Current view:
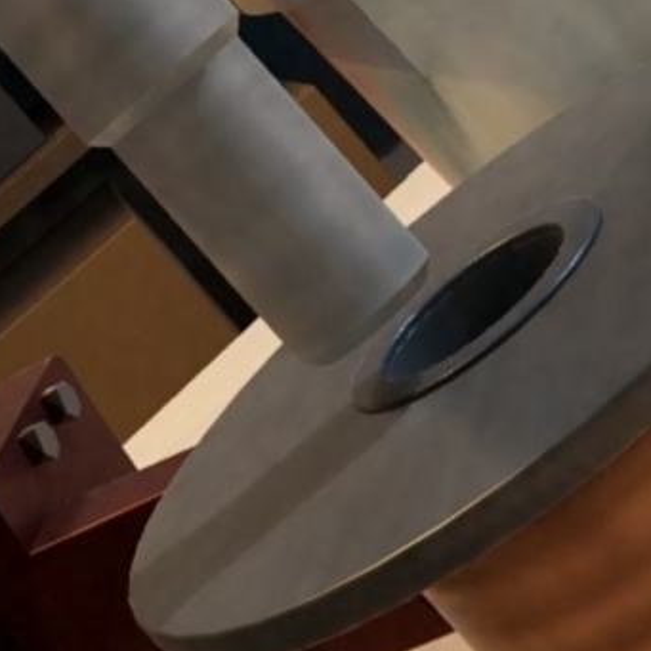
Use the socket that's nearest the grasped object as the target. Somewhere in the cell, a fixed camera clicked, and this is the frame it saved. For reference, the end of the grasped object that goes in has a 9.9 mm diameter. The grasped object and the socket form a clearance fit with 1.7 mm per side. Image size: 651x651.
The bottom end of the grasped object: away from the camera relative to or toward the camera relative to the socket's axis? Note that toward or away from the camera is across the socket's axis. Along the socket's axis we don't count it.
Toward

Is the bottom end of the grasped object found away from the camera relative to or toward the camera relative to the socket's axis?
Toward

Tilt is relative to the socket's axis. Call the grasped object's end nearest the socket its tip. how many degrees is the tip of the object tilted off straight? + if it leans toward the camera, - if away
+7.2°

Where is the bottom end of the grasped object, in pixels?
(375, 321)

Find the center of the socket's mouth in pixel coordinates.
(470, 300)

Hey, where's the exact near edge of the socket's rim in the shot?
(493, 324)

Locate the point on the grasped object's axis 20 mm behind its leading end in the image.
(150, 66)

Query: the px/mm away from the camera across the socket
4.5

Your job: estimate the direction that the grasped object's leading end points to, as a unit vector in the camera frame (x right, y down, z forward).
[0.66, 0.75, -0.01]

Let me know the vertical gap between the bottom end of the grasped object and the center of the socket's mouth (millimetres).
3.5 mm

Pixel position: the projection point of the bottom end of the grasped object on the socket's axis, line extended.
(433, 257)

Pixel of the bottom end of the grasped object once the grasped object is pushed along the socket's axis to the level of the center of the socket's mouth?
(413, 364)
